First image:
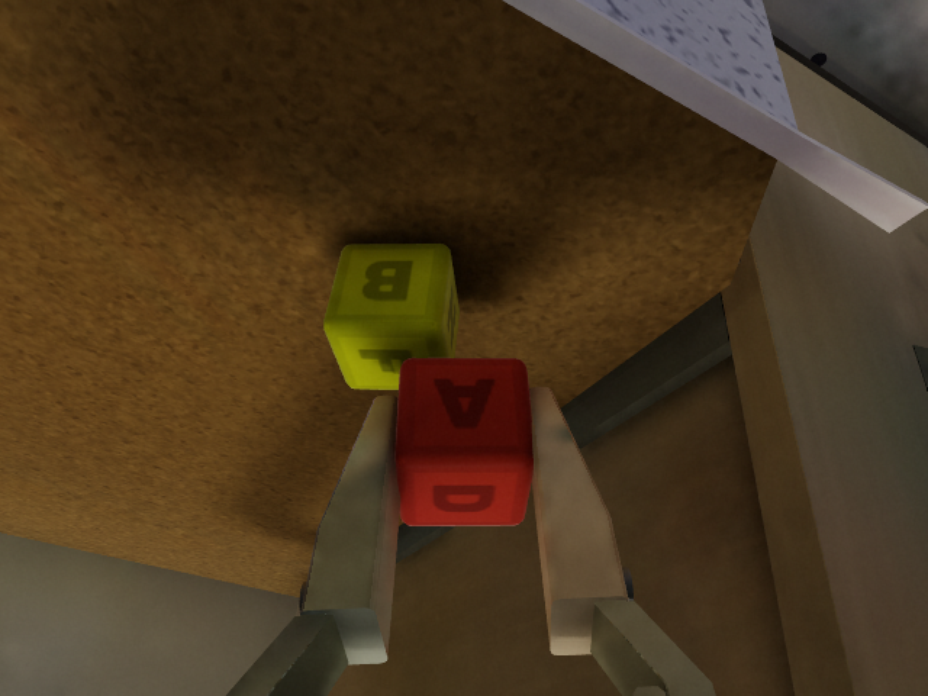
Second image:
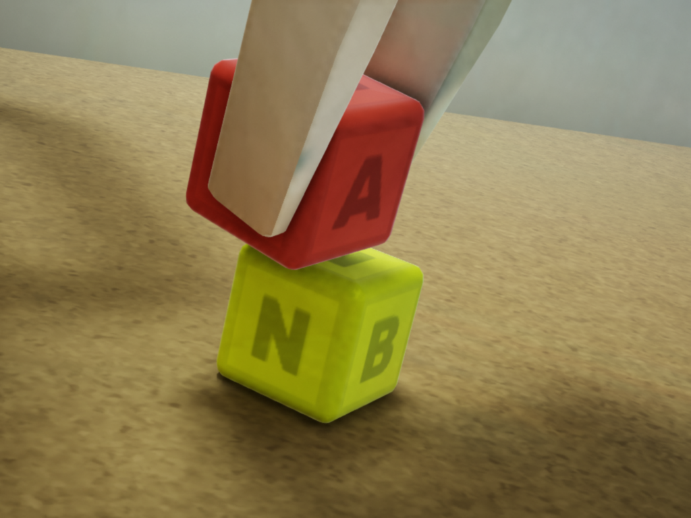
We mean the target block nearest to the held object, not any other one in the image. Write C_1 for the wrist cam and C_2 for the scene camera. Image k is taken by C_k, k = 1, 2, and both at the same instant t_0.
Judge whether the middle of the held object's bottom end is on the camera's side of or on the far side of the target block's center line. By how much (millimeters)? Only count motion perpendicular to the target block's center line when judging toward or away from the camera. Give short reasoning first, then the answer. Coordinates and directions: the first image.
The first image: leading end at [462, 391], target block at [389, 363]
The second image: leading end at [286, 227], target block at [336, 253]
Let g be the gap along the axis, d the offset away from the first image's camera, and s the offset to the right in the first image
s ≈ 22.2 mm
In the first image it looks 4.6 mm out along the axis: 0.83 g + 0.55 d - 0.04 s = 4.6
In the second image it looks -11.9 mm across the axis (right is positive): -0.76 d - 0.65 s = -11.9
Solving: g = 8.8 mm, d = -3.3 mm
=> camera's side, 3.3 mm
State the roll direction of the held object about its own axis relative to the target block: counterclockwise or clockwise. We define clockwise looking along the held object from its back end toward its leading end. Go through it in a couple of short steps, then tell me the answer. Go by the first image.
Across its leading end, its midline runs from [404, 391] to [519, 392]
Matched to the target block, that would run from [405, 395] to [519, 387]
So it's rolled about 7° clockwise
=> clockwise
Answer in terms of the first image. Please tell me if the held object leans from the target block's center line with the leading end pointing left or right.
left
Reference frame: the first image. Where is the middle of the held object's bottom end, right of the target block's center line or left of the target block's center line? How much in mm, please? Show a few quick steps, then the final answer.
Leading end at [462, 391], target block at [389, 363]
Gap along the axis ≈ 8.7 mm
Pushed straight on, it lands at [464, 367]
Its miss has a component of 75.3 px right
Scale that way ≈ 3.39 px/mm
Offset = 75.3 / 3.39 = 22.2 mm
=> right, 22.2 mm
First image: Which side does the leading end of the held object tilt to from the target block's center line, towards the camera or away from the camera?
away
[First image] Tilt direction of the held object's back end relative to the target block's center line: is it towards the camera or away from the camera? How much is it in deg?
towards, 6°
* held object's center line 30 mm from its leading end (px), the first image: [464, 483]
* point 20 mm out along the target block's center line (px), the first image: [378, 421]
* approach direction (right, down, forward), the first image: [0.08, -0.81, 0.58]
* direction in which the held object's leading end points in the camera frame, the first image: [-0.02, -0.75, 0.66]
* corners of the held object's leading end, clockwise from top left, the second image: [180, 208], [282, 186], [388, 247], [291, 276]
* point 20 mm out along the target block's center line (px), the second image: [355, 172]
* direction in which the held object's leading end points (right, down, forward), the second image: [-0.24, 0.88, 0.41]
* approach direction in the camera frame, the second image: [-0.22, 0.93, 0.28]
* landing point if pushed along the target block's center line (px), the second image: [278, 264]
